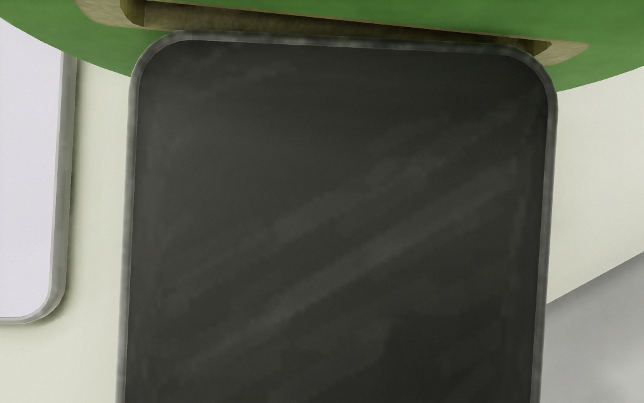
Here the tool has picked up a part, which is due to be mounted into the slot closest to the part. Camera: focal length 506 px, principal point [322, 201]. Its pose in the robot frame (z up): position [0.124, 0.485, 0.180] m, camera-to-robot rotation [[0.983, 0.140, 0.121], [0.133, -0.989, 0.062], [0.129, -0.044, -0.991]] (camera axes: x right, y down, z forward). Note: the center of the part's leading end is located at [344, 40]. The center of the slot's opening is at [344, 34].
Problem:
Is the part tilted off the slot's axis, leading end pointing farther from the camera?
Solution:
no

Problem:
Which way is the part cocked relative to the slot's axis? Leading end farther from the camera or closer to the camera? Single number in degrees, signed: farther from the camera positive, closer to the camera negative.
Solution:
-4.0

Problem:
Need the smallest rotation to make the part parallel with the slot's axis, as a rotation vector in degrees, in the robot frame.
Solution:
[-4, 0, 0]

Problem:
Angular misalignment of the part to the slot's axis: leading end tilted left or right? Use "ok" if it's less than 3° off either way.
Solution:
ok

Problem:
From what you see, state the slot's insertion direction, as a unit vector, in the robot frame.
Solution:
[-0.09, 1.00, 0.00]

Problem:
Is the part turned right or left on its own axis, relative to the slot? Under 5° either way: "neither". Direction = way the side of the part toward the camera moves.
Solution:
left

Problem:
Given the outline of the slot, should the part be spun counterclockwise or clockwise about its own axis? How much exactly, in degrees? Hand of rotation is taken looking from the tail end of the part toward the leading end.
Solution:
clockwise, 9.4°

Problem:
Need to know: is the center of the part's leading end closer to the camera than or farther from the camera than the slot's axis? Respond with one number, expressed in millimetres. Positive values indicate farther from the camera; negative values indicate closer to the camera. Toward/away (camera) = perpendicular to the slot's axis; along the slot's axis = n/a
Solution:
-0.1

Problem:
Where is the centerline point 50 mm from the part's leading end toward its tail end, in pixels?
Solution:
[330, 314]

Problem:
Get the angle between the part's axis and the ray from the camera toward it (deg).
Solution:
73.4°

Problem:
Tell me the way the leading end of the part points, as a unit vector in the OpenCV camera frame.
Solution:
[0.05, -1.00, -0.02]

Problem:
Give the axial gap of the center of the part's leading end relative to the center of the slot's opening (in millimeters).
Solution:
1.2 mm

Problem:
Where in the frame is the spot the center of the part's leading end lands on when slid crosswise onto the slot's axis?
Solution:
[343, 40]

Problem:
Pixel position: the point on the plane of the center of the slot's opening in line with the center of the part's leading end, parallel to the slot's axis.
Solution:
[344, 33]
